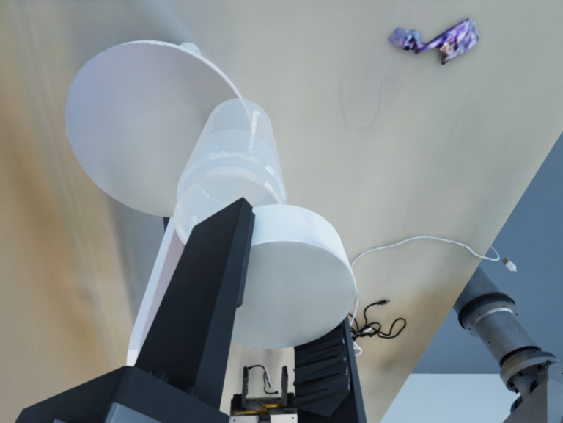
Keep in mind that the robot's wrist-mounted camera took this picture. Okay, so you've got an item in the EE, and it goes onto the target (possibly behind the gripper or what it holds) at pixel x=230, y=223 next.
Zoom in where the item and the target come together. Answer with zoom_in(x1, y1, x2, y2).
zoom_in(50, 70, 390, 410)
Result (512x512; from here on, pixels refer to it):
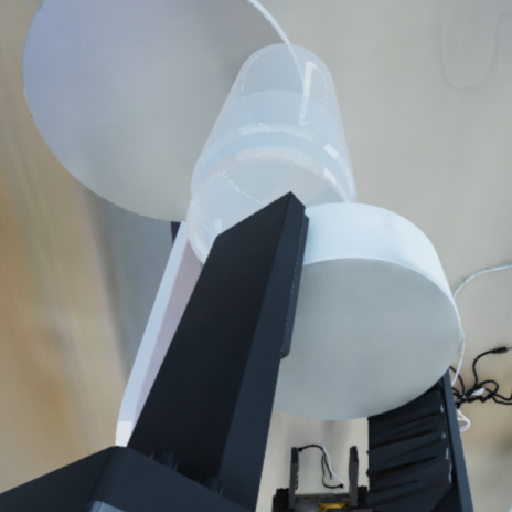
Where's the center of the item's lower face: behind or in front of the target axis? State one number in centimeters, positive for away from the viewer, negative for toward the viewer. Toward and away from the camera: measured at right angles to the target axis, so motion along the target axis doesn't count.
0.0
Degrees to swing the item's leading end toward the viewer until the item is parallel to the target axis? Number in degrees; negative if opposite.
1
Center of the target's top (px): [271, 231]
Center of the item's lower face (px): [339, 289]
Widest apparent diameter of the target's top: 167 px
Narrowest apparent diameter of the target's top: 135 px
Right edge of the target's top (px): [354, 232]
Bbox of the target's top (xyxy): [186, 157, 353, 293]
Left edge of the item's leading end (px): [235, 290]
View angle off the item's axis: 42°
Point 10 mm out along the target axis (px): [269, 247]
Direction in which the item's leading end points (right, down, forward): [-0.08, -0.54, 0.84]
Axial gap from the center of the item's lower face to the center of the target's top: 3.3 cm
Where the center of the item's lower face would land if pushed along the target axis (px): [334, 232]
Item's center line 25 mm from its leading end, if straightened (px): [344, 347]
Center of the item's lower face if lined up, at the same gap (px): [265, 289]
